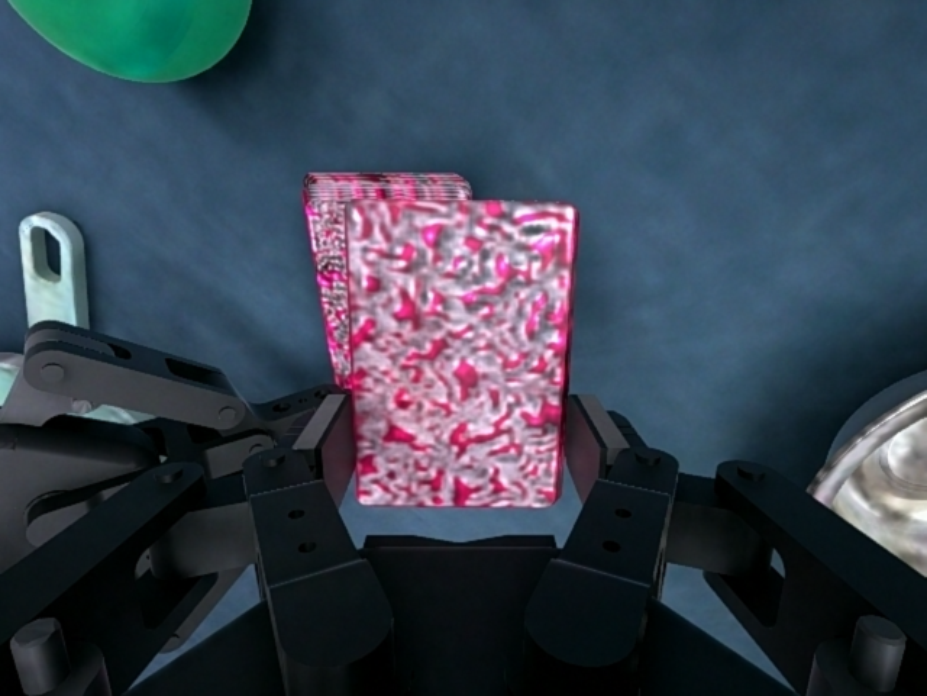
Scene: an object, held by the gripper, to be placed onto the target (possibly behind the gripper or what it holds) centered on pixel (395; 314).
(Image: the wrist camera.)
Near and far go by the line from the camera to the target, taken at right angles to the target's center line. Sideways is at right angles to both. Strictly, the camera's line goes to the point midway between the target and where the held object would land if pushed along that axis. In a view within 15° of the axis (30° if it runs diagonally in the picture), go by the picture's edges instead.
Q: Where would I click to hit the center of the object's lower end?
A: (464, 364)

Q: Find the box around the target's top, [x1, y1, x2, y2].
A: [302, 195, 474, 416]

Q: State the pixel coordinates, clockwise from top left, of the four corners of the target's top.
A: (302, 195), (469, 195), (474, 416), (337, 407)

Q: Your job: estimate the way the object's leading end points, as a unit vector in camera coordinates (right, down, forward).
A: [0.00, -0.28, 0.96]

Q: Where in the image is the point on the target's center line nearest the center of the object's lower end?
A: (351, 385)

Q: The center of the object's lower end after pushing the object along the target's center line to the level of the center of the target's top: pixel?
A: (485, 295)

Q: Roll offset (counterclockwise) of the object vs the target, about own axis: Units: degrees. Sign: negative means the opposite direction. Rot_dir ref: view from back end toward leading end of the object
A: -1

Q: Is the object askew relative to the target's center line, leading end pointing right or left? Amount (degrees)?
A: left, 3°

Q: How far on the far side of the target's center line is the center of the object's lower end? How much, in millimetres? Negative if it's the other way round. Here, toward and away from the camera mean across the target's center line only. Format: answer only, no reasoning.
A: -23.1

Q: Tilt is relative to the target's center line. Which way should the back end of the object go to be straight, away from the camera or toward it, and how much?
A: Away from the camera, 15 degrees.
